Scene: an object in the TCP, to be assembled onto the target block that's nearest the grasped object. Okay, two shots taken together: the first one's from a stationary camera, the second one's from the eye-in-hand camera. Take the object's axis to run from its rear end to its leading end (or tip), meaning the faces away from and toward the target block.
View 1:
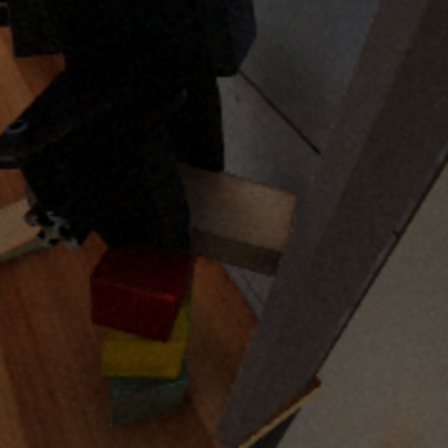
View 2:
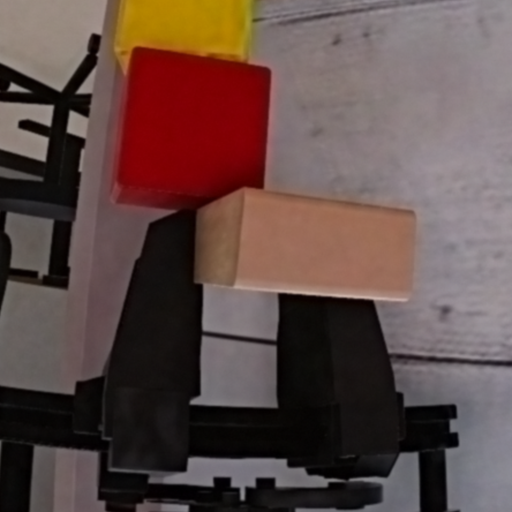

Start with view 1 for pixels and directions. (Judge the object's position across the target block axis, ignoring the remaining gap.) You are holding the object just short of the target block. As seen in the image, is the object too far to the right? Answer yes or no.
Yes
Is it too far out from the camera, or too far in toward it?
Too far out from the camera, 16 mm.
